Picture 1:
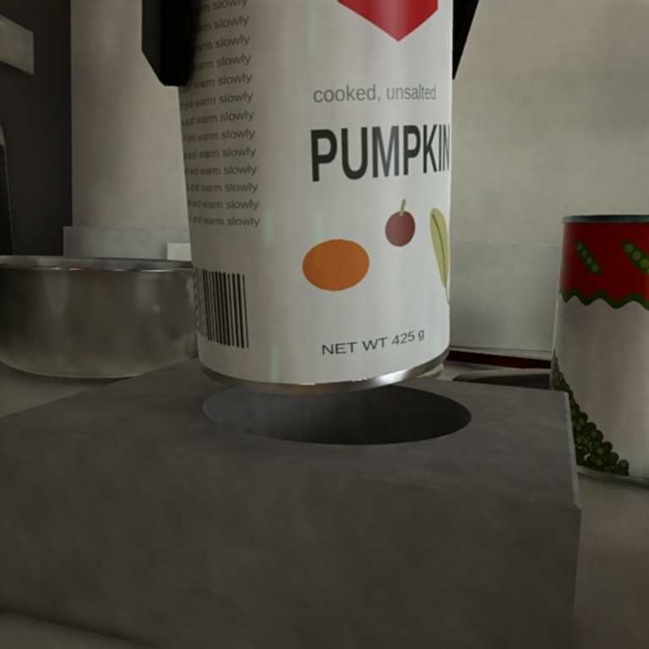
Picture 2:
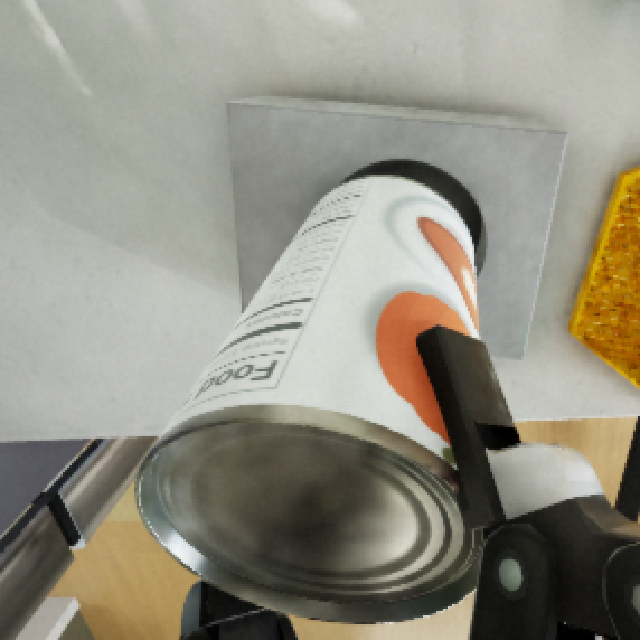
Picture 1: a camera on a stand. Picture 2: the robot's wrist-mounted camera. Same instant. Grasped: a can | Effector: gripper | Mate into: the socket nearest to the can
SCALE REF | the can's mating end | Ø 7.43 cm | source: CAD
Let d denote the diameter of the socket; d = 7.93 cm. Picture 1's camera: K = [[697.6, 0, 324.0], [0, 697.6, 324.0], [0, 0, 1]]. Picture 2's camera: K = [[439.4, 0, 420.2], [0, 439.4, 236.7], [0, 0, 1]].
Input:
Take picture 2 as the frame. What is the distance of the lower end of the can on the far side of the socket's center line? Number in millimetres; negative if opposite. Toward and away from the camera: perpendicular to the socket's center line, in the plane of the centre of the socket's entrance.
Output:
-0.2
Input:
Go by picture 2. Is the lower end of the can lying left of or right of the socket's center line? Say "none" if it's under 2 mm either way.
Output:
left
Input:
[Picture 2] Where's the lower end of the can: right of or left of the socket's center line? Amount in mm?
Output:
left, 4.8 mm
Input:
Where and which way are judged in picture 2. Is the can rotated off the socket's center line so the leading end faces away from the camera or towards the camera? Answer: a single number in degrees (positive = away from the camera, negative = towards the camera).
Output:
-8
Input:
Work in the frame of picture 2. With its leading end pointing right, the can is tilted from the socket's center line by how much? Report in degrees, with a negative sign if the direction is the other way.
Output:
1
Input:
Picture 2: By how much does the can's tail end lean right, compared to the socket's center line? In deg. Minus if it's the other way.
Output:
-1
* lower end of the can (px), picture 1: (324, 353)
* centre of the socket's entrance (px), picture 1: (336, 405)
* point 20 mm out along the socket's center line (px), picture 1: (339, 338)
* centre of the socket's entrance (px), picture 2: (401, 245)
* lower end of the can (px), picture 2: (388, 255)
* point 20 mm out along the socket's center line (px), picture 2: (398, 263)
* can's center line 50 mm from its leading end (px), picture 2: (366, 334)
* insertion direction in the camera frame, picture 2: [0.03, -0.36, 0.93]
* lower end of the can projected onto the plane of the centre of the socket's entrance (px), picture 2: (391, 242)
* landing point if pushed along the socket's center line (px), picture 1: (322, 403)
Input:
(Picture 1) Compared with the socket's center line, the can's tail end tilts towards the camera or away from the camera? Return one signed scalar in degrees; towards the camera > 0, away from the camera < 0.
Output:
7
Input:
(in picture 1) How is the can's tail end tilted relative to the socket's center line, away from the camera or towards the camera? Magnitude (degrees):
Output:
towards, 7°
